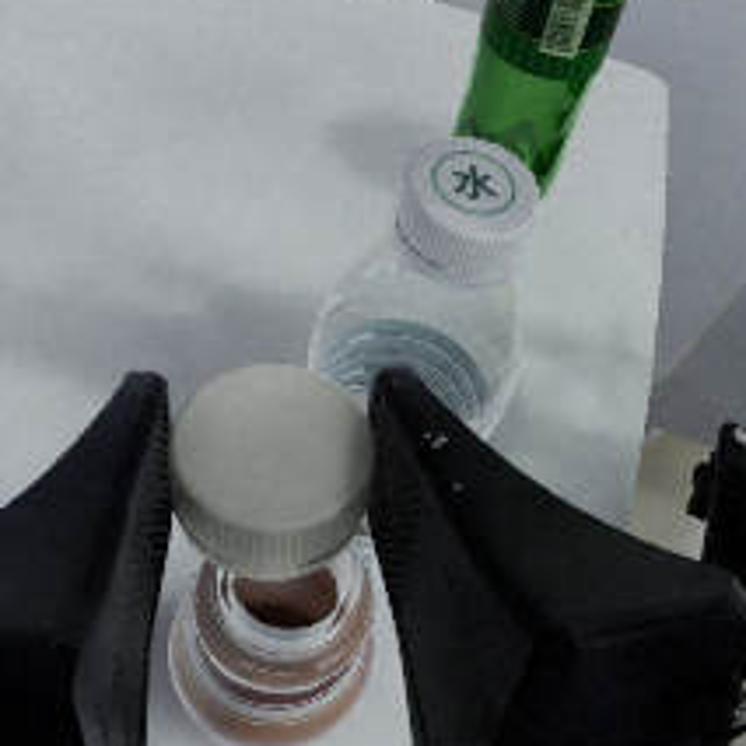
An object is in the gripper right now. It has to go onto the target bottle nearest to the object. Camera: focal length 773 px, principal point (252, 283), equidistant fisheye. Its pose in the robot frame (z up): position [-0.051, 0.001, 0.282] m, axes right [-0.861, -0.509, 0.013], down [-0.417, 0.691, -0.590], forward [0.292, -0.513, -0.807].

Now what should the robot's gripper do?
Swing the object's rear end 2 deg right and 10 deg closer to the camera, pivoting on its bottom. Shift the object 5.3 mm right and 9.6 mm closer to the camera. Then slide it straight on.
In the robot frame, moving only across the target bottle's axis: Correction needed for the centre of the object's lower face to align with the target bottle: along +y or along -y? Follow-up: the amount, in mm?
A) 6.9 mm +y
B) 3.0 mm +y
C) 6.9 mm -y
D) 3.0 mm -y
A
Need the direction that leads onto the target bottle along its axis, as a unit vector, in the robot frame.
[0.00, 0.00, -1.00]
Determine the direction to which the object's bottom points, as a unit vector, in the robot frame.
[-0.10, 0.14, -0.98]
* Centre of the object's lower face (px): (269, 493)
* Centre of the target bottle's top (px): (290, 570)
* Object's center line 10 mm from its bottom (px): (271, 460)
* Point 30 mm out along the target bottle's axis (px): (302, 514)
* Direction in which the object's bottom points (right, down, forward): [0.00, 0.72, 0.69]
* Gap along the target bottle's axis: 10.8 mm
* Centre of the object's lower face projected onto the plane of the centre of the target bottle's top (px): (267, 514)
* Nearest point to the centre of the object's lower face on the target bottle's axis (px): (294, 552)
